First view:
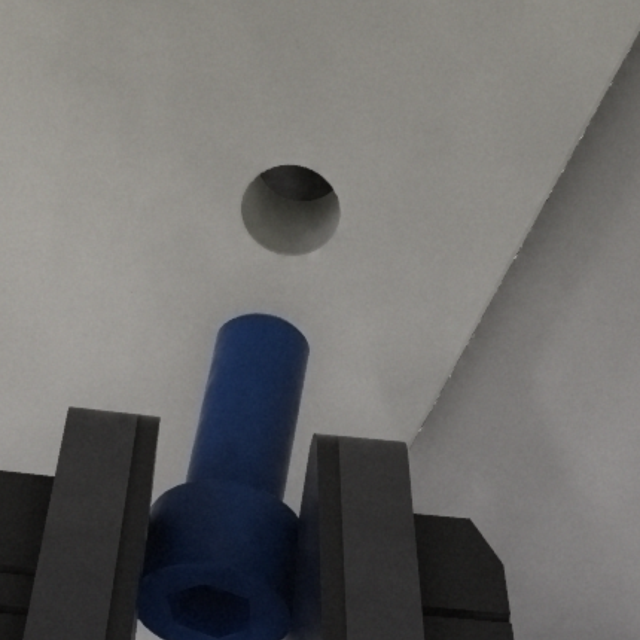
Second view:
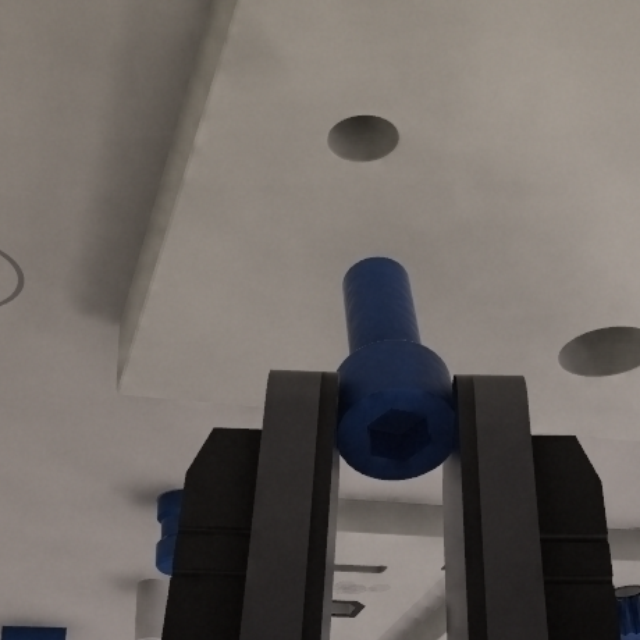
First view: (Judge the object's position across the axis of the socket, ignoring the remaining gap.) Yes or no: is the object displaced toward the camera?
No
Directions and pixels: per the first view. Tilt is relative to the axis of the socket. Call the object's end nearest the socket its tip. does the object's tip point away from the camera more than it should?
no
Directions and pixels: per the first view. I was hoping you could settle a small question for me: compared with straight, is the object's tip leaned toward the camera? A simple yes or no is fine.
Yes
